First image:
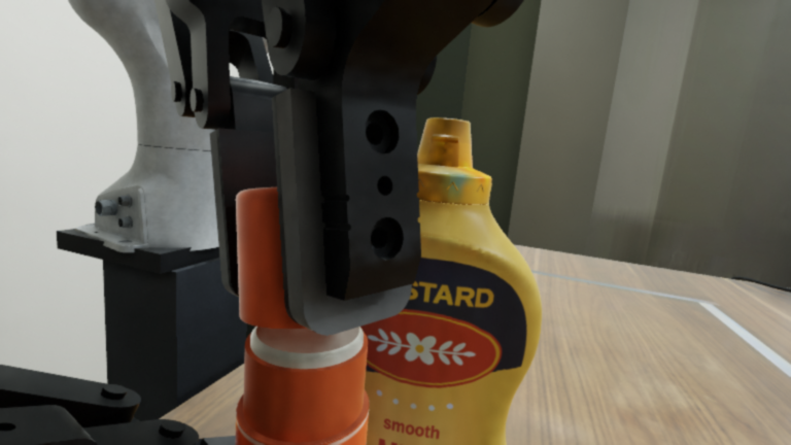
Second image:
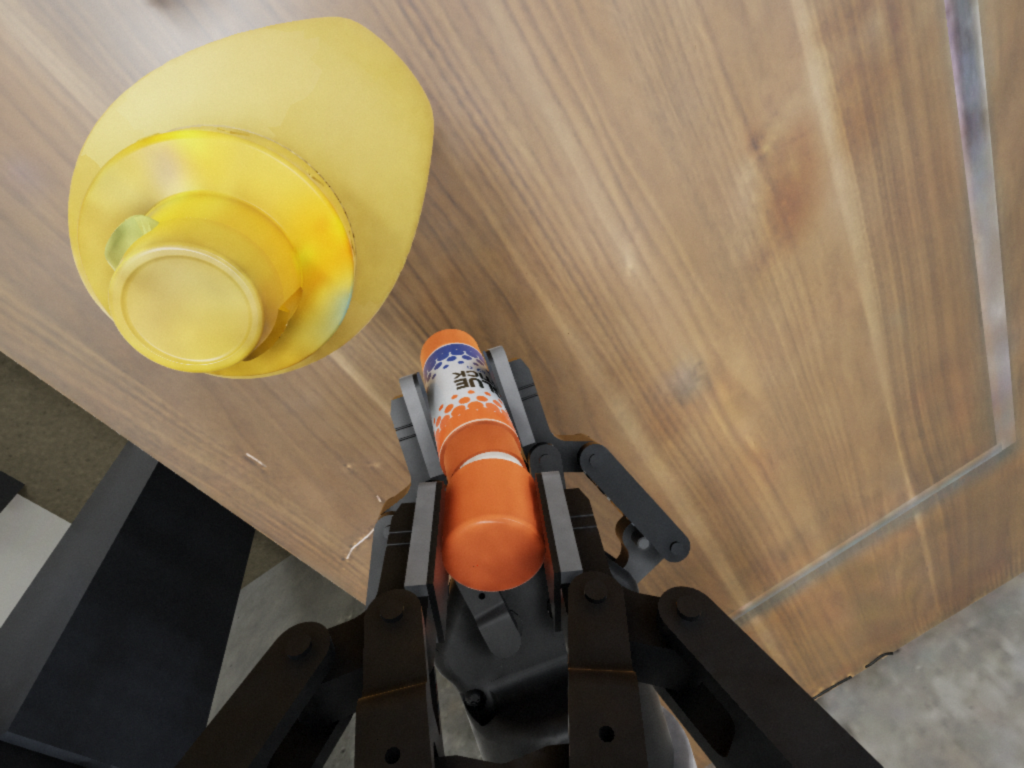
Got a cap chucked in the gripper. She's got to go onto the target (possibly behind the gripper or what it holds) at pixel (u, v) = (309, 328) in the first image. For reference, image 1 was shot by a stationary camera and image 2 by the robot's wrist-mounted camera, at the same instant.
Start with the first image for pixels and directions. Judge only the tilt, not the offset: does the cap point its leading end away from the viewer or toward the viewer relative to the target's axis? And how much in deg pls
toward, 9°
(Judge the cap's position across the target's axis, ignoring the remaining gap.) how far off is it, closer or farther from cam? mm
farther, 1 mm
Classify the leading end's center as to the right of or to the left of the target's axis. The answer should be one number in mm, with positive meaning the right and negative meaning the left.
0
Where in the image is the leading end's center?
[310, 309]
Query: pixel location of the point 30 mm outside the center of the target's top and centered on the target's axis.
[317, 183]
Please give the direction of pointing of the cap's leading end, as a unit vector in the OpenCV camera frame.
[0.02, 1.00, 0.03]
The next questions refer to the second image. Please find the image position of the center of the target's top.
[491, 487]
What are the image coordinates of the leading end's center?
[491, 494]
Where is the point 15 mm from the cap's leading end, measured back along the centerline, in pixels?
[492, 531]
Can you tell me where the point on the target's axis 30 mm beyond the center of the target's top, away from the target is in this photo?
[515, 560]
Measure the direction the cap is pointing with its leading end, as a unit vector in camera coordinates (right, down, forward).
[-0.06, -0.48, 0.87]
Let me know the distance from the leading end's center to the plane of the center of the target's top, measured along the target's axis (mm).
4 mm
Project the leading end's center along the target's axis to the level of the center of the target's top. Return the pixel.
[488, 486]
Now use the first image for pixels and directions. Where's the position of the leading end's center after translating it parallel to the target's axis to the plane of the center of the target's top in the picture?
[309, 326]
